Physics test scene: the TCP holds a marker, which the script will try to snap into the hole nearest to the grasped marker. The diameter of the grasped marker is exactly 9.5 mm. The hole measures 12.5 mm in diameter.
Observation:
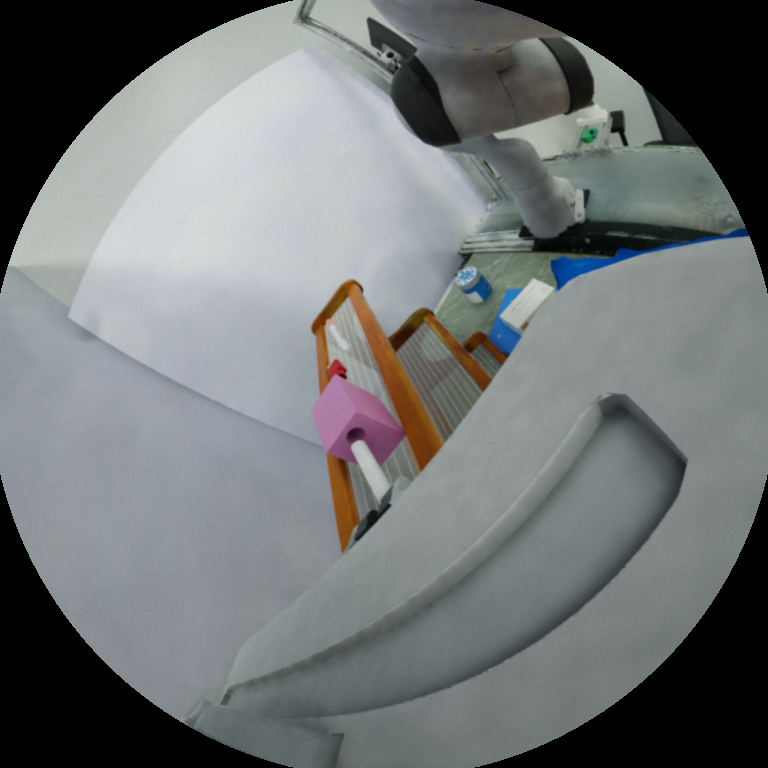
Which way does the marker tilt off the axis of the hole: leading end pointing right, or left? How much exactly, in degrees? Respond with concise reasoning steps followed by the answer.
Leading end at x=358, y=446
30 mm back along its center line: x=376, y=479
If it were straight, that would be at x=376, y=480
The difference has a component of 0.5 px right
At about 1.88 px/mm, that's 0.5 / 1.88 = 0.3 mm
Its back end leans asin(0.3 / 30) = 1° that way, so its leading end points left
Answer: 1° left

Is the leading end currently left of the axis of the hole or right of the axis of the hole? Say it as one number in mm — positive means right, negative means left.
-1.6

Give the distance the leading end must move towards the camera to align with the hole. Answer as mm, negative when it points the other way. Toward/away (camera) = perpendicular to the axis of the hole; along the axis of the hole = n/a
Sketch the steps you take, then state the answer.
Leading end at x=358, y=446, hole at x=355, y=435
Gap along the axis ≈ 6.8 mm
Pushed straight in, it lands at x=355, y=439
Its miss has a component of 3.4 px away from the camera
Scale that way ≈ 1.2 px/mm
Offset = 3.4 / 1.2 = 2.8 mm
Answer: +2.8

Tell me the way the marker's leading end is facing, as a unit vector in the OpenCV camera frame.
[-0.39, -0.42, 0.82]

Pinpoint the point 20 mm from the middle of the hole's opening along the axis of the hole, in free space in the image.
x=366, y=455

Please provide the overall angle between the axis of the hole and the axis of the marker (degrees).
1
